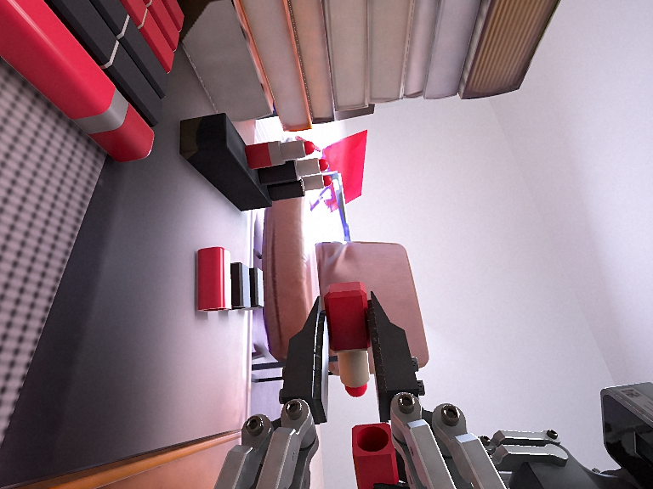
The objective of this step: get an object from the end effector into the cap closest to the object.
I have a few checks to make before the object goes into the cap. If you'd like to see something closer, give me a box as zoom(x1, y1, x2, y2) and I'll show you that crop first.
zoom(300, 290, 480, 470)
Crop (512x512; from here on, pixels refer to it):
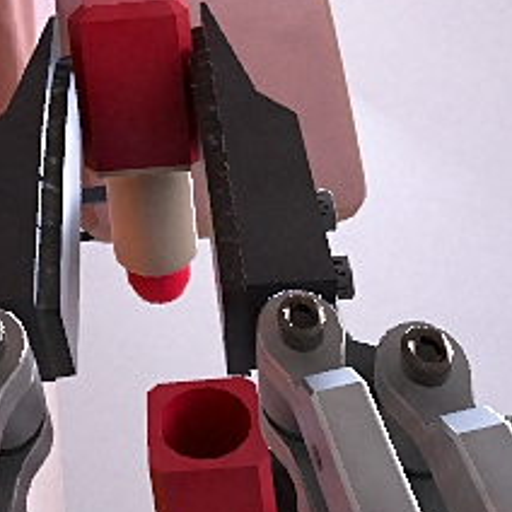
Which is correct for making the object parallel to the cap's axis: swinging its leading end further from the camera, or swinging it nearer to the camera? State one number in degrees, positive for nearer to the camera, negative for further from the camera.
-1
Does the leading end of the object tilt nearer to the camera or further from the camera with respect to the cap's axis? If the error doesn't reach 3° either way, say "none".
none
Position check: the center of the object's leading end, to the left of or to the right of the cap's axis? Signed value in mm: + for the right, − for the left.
-4.5
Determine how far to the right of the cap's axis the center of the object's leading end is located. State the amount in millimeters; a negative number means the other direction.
-4.5
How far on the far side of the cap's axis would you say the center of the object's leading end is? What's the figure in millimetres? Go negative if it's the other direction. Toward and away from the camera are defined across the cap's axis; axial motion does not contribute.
9.5
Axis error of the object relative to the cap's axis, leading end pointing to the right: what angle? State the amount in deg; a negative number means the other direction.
-2
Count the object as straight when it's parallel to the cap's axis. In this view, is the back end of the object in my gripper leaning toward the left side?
No
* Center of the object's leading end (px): (161, 296)
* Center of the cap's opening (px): (204, 421)
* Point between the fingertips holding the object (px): (128, 14)
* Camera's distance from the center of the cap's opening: 19.0 cm
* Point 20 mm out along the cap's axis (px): (190, 321)
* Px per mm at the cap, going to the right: 5.6
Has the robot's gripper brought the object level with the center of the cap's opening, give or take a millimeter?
No
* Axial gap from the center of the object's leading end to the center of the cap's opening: 18.8 mm
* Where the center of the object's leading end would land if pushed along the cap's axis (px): (174, 385)
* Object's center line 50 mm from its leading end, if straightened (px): (124, 41)
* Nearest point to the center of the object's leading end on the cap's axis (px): (191, 327)
